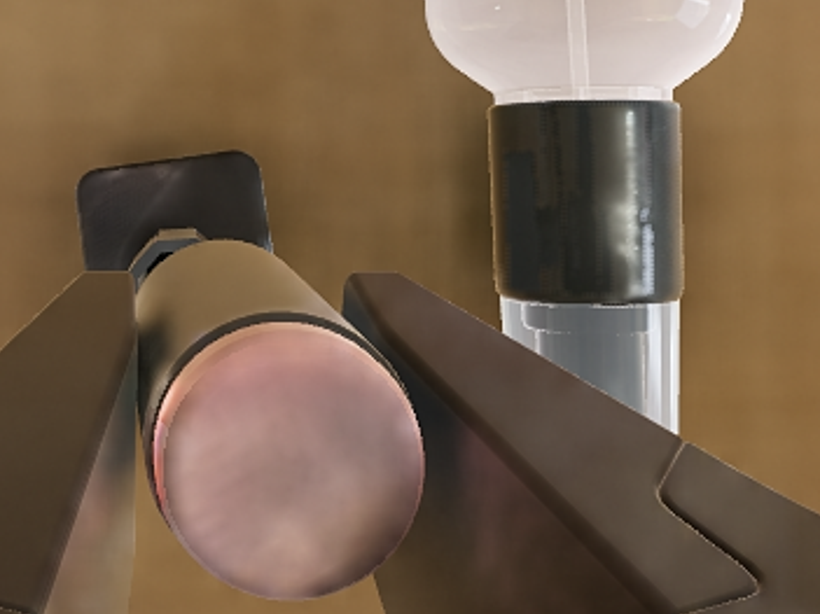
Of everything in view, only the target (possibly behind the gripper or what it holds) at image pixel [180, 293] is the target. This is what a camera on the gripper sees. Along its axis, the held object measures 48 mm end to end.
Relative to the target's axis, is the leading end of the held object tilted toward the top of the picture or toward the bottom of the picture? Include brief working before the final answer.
Leading end at [222, 334]
30 mm back along its center line: [259, 404]
If it were straight, that would be at [238, 380]
The difference has a component of 24.4 px toward the bottom of the picture
At about 14.83 px/mm, that's 24.4 / 14.83 = 1.6 mm
Its tail end leans asin(1.6 / 30) = 3° that way, so its leading end points toward the top of the picture
Final answer: up
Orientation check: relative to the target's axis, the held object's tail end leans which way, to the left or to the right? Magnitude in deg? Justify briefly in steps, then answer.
Leading end at [222, 334]
30 mm back along its center line: [259, 404]
If it were straight, that would be at [238, 380]
The difference has a component of 20.7 px to the right
At about 14.68 px/mm, that's 20.7 / 14.68 = 1.4 mm
Its tail end leans asin(1.4 / 30) = 3° that way, so its leading end points to the left
Final answer: 3° right
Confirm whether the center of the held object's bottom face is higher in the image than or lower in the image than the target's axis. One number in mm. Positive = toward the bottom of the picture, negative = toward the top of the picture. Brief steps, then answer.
Leading end at [222, 334], target at [180, 293]
Gap along the axis ≈ 30.0 mm
Pushed straight on, it lands at [213, 306]
Its miss has a component of 12.8 px toward the bottom of the picture
Scale that way ≈ 8.99 px/mm
Offset = 12.8 / 8.99 = 1.4 mm
Final answer: 1.4
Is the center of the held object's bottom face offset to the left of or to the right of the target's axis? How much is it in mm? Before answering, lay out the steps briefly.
Leading end at [222, 334], target at [180, 293]
Gap along the axis ≈ 30.0 mm
Pushed straight on, it lands at [213, 306]
Its miss has a component of 32.6 px to the right
Scale that way ≈ 8.93 px/mm
Offset = 32.6 / 8.93 = 3.7 mm
Final answer: 3.7 mm right
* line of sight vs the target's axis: 4°
